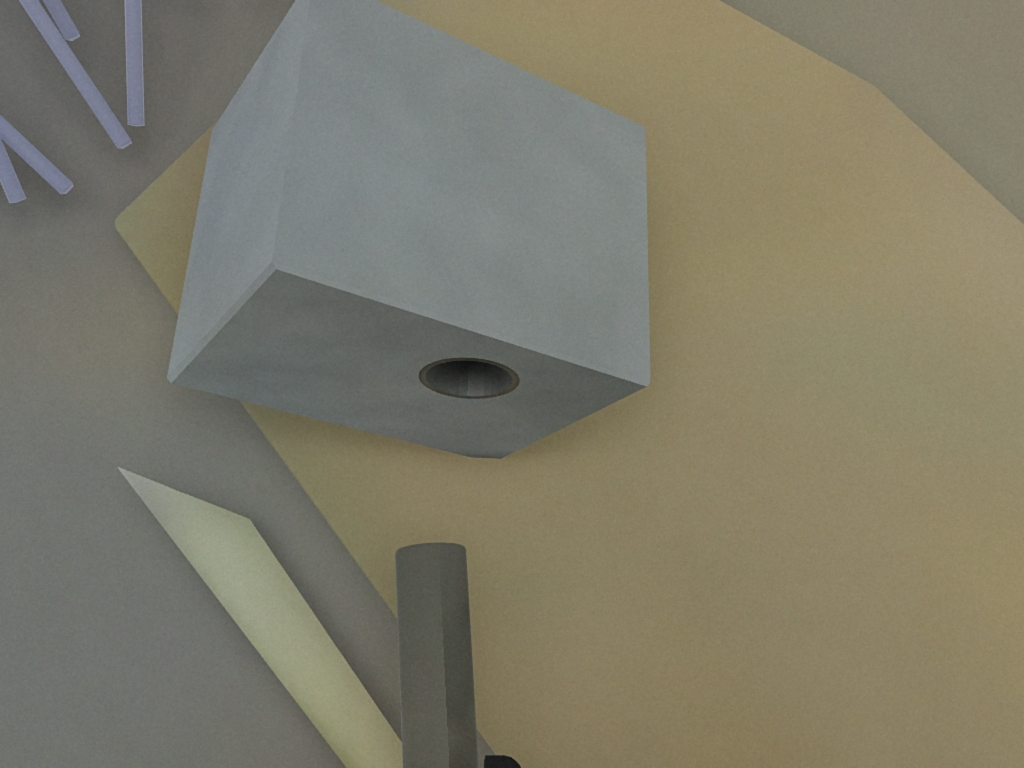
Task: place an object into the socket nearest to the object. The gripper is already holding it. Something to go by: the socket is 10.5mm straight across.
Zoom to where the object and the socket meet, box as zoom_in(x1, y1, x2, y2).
zoom_in(180, 228, 720, 768)
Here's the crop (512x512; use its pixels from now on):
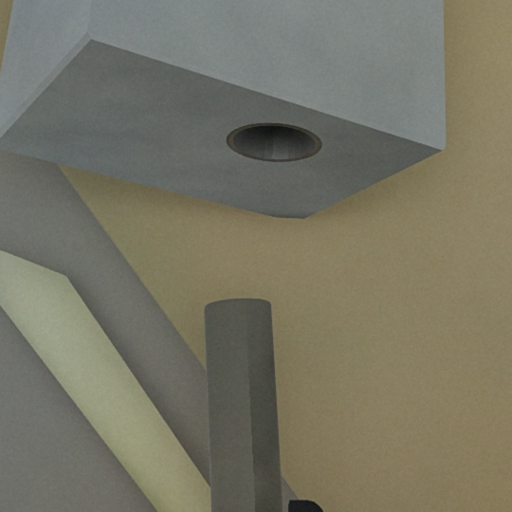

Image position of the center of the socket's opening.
(274, 143)

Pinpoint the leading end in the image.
(237, 303)

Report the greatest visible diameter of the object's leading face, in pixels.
68 px

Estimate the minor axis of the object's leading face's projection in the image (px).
12 px

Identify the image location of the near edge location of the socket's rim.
(275, 125)

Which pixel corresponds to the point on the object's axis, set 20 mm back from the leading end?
(246, 480)

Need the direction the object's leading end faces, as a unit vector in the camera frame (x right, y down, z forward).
[-0.07, -0.95, 0.32]

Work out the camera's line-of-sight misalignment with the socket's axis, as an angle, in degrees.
66°

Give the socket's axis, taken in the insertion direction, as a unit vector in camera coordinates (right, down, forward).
[0.03, -0.91, 0.40]

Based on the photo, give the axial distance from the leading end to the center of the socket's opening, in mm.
21.0 mm

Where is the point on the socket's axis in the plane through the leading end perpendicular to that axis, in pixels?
(265, 304)

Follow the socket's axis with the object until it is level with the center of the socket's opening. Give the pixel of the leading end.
(248, 142)

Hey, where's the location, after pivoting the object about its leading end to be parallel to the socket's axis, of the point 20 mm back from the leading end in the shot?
(225, 480)

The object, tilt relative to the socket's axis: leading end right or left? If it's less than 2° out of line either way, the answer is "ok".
left

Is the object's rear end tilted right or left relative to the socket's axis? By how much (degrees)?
right, 6°

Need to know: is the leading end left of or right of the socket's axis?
left

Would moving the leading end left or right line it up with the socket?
right

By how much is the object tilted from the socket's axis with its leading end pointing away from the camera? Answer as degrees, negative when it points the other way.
-5

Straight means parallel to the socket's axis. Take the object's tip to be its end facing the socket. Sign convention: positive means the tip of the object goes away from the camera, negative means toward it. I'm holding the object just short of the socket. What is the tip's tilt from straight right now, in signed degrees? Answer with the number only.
-5
